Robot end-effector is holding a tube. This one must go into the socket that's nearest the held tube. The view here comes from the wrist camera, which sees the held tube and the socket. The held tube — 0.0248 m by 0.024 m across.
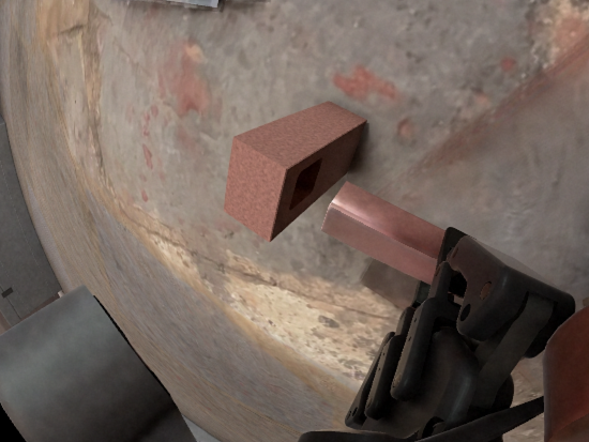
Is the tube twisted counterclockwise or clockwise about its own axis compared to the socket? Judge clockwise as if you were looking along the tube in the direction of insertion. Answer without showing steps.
Counterclockwise

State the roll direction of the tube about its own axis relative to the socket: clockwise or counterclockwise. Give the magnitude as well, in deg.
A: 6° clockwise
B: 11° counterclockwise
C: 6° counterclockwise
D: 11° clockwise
B

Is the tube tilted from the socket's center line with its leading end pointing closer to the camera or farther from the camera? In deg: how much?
Closer, 4°

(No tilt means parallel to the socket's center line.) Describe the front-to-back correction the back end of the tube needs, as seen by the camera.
Leaning toward the camera

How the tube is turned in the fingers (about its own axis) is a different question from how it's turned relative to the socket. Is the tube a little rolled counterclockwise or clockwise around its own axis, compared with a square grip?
Counterclockwise

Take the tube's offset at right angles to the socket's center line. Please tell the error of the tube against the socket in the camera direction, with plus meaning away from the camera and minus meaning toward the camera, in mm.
+4.3 mm

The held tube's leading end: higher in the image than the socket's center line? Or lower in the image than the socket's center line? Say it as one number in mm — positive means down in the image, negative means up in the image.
3.2
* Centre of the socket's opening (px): (306, 183)
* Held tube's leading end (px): (333, 205)
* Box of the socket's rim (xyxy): [288, 156, 323, 212]
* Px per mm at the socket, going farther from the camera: 0.5
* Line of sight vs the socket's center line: 72°
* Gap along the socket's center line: 19.2 mm
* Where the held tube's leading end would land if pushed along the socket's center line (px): (305, 189)
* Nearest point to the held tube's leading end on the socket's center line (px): (335, 199)
